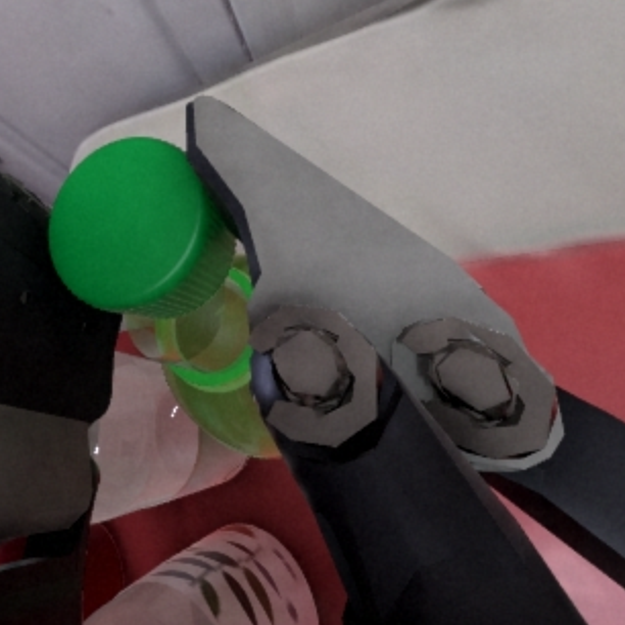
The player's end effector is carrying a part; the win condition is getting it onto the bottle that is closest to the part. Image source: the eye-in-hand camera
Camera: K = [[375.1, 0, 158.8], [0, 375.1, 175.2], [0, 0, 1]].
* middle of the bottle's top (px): [204, 319]
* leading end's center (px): [164, 241]
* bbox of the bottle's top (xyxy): [153, 262, 263, 386]
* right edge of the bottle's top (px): [263, 312]
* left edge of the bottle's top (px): [153, 325]
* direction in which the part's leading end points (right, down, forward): [0.38, 0.37, 0.85]
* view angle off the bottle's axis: 24.7 degrees
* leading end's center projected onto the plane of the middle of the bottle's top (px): [215, 280]
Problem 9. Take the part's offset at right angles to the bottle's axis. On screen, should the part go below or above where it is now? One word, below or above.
below
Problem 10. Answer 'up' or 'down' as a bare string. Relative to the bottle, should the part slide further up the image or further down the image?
down
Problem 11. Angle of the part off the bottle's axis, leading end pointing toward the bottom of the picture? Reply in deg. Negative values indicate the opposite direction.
-8.8
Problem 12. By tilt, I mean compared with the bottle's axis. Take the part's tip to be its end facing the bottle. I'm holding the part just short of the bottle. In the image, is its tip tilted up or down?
Up
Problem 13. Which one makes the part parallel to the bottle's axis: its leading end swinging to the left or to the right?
right
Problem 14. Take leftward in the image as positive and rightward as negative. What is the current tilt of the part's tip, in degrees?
5.6°
